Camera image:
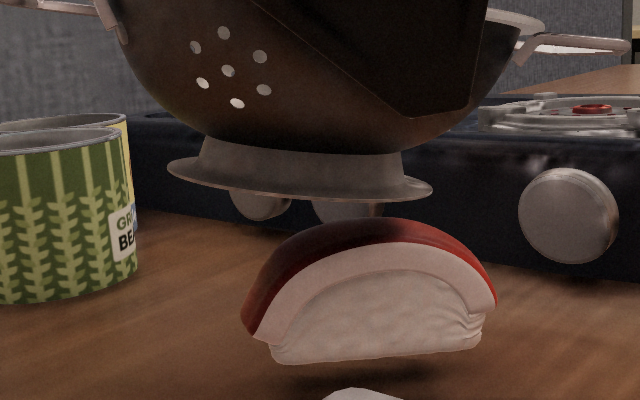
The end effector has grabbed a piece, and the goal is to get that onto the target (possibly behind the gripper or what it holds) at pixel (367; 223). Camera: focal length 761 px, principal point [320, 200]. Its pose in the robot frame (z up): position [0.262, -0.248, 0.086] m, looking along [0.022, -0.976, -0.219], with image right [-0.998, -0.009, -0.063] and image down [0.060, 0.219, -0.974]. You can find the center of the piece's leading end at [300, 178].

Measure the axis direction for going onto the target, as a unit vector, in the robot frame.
[0.00, 0.00, -1.00]
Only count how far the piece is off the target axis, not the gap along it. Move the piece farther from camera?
Yes
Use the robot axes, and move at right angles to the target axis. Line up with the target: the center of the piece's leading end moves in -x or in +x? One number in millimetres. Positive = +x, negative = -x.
-15
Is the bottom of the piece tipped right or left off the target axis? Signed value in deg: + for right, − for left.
-9
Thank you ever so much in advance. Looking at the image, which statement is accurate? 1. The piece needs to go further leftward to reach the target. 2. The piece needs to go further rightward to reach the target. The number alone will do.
2
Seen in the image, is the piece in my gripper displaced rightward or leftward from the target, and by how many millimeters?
Leftward, 15 mm
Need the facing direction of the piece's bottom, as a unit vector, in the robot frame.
[0.15, 0.04, -0.99]
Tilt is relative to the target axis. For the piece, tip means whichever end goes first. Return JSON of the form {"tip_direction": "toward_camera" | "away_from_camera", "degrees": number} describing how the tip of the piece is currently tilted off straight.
{"tip_direction": "toward_camera", "degrees": 3}
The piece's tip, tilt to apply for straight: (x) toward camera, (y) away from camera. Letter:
y
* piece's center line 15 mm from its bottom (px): [305, 113]
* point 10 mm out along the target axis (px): [365, 182]
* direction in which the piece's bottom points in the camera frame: [-0.09, 0.98, 0.18]
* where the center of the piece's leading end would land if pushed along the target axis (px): [304, 229]
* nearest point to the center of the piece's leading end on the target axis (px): [365, 173]
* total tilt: 9°
